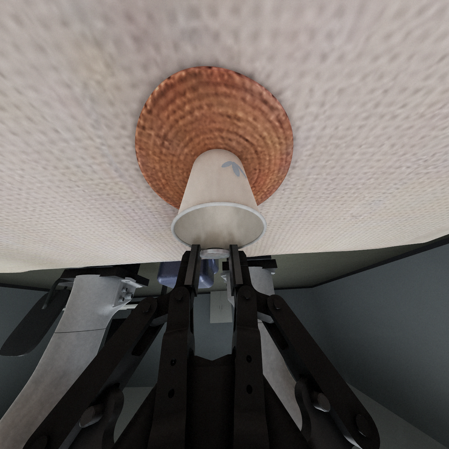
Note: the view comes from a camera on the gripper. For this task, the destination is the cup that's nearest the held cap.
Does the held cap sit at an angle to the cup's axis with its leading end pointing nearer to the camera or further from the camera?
Nearer
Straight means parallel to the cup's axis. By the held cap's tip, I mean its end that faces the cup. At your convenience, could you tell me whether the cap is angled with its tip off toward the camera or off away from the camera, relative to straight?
Toward
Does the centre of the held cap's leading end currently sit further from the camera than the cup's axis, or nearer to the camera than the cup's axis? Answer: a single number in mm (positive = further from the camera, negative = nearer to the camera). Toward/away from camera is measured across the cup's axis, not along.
+24.5
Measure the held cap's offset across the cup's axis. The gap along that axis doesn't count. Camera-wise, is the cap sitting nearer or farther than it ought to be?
farther
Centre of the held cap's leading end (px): (214, 249)
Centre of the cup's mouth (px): (219, 234)
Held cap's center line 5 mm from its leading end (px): (215, 255)
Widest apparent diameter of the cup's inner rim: 90 px
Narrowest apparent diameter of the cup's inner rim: 45 px
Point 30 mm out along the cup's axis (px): (220, 274)
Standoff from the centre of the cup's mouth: 2.4 mm
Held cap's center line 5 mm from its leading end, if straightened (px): (214, 254)
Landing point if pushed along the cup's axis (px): (214, 247)
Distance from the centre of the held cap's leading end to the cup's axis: 24.9 mm
